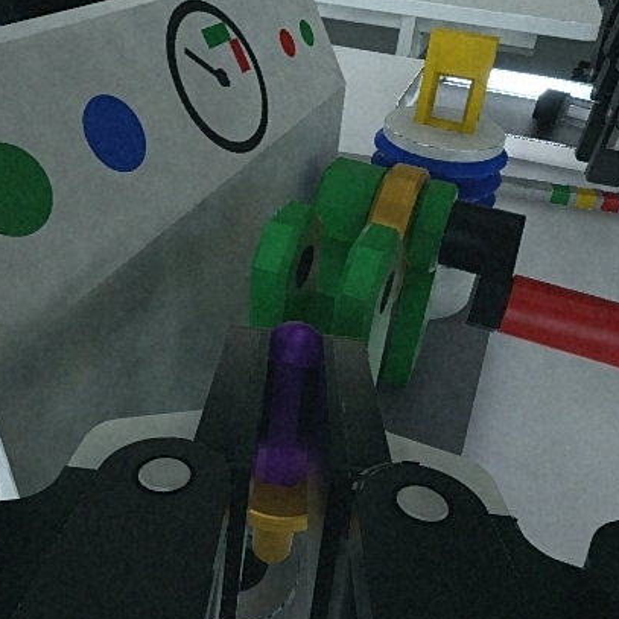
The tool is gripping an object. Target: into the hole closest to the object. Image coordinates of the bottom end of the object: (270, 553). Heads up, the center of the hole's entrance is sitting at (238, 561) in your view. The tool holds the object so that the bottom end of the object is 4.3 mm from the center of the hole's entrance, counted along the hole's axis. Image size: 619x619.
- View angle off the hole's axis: 28 degrees
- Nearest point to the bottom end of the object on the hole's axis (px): (238, 550)
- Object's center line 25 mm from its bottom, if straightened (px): (277, 479)
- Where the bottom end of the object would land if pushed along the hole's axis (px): (269, 564)

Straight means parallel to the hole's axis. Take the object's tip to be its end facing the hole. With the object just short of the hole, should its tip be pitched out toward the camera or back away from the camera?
Back away from the camera
